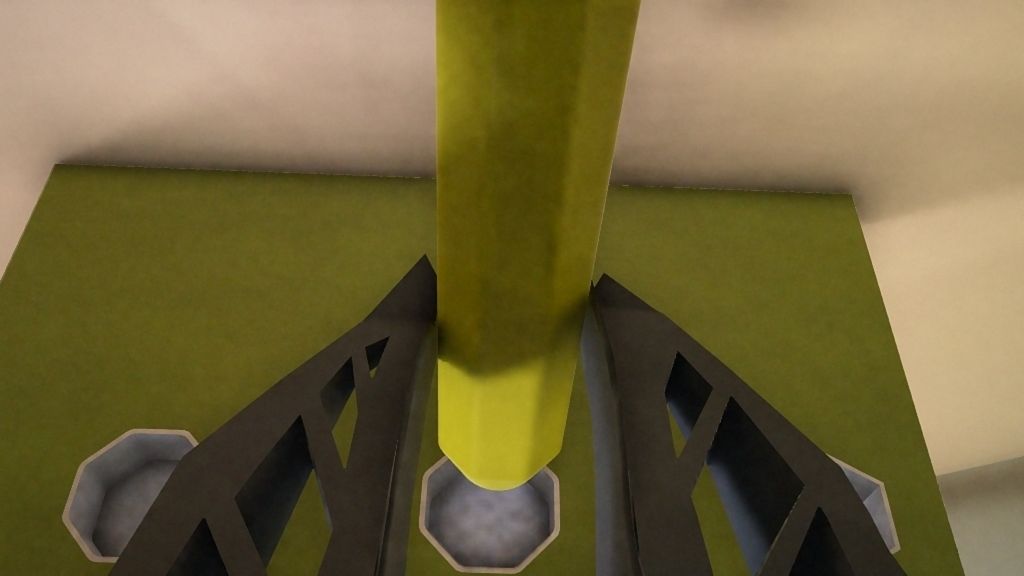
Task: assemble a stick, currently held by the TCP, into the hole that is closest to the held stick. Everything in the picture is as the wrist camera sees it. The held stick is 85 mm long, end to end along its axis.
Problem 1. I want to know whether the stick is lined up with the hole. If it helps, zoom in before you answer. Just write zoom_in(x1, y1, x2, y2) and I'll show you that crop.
zoom_in(170, 66, 680, 576)
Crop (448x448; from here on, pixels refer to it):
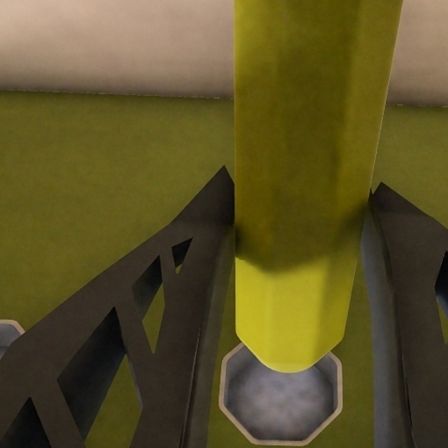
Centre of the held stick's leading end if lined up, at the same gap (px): (283, 339)
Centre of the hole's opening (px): (281, 384)
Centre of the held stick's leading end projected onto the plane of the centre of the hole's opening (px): (285, 385)
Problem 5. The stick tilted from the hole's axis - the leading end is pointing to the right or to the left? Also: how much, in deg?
1° left
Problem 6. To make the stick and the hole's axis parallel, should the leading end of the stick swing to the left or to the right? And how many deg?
1° right
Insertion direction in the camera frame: [-0.04, 0.59, 0.81]
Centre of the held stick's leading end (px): (288, 341)
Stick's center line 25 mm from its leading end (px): (296, 246)
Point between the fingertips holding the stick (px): (299, 172)
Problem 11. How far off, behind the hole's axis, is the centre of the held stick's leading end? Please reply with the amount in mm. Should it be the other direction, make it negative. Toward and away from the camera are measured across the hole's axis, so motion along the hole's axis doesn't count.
-0.2
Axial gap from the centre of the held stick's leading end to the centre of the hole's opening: 19.5 mm
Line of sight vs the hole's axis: 22°
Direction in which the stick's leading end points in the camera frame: [-0.06, 0.69, 0.72]
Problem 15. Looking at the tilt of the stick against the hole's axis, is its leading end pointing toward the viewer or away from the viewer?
Toward
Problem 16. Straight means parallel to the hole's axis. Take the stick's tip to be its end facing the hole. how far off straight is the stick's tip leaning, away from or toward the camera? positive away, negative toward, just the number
-8°
